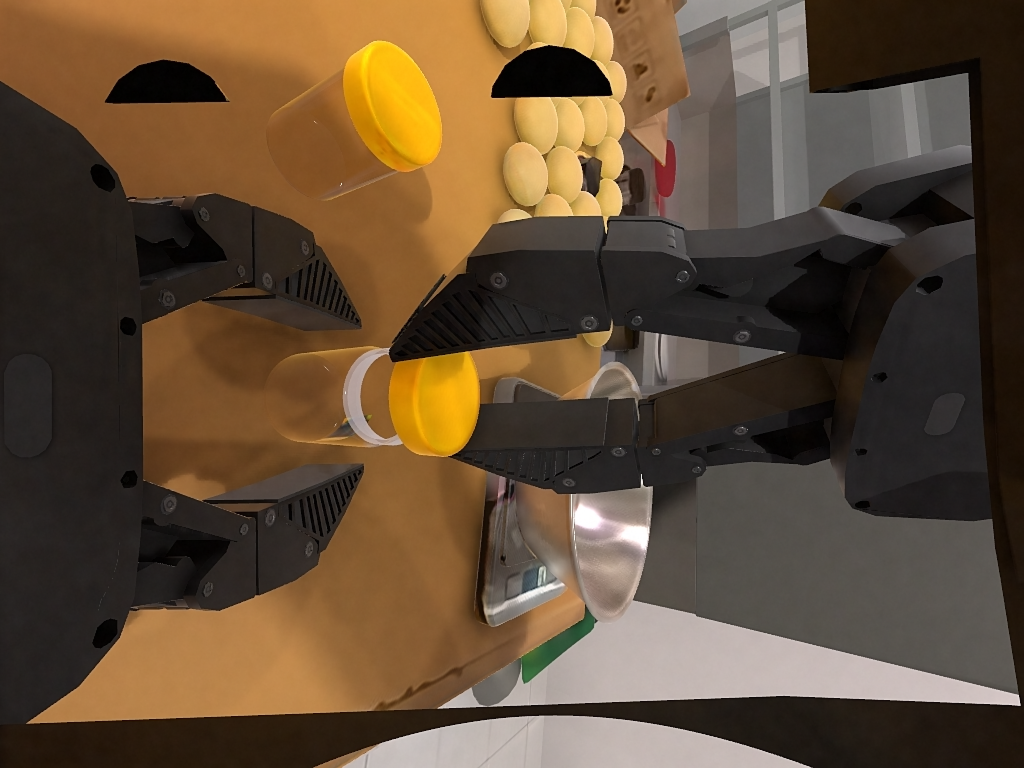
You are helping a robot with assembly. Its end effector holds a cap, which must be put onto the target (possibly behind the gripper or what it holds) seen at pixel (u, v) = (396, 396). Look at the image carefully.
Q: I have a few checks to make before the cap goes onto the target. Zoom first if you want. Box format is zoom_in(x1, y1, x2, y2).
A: zoom_in(290, 270, 500, 480)
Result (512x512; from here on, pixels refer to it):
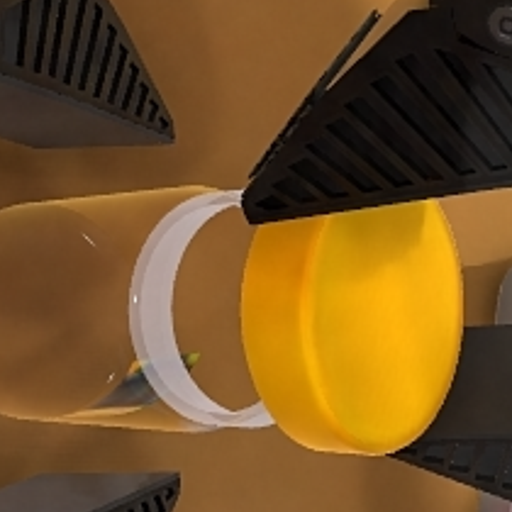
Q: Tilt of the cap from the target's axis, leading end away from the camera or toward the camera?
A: toward
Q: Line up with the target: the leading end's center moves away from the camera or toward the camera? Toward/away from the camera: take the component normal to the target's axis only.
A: toward
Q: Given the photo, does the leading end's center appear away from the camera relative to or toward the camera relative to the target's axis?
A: away
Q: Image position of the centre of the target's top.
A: [259, 307]
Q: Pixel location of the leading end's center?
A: [333, 307]
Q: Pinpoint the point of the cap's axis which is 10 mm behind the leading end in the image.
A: [385, 308]
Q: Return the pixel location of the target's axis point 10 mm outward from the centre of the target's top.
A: [304, 307]
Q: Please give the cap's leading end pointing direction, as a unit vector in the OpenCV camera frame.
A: [-0.90, 0.01, 0.43]
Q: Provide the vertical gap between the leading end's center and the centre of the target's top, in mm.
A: 14 mm
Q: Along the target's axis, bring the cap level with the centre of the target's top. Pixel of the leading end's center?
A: [270, 308]
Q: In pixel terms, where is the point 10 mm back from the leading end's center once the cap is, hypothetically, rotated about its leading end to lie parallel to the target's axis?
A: [381, 307]
